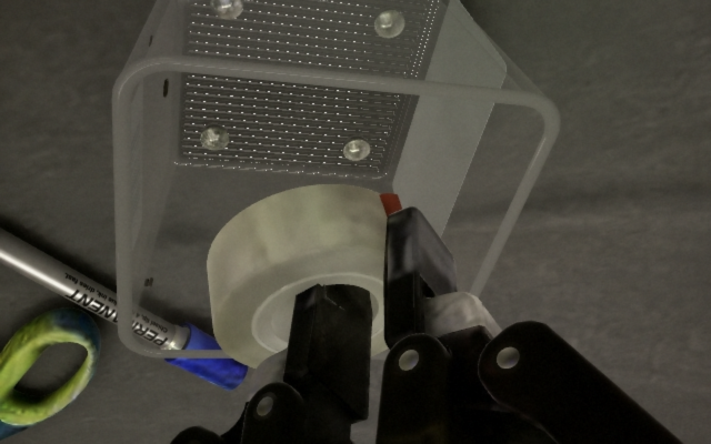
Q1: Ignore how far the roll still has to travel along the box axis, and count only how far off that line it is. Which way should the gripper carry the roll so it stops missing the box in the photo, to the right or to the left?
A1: It should carry it to the right.
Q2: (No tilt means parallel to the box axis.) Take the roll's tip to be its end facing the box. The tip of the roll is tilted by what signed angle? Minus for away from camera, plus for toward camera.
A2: +6°
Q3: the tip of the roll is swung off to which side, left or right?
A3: left
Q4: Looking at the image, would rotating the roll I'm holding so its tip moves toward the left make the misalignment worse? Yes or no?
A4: Yes
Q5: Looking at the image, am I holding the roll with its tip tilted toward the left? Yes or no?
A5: Yes
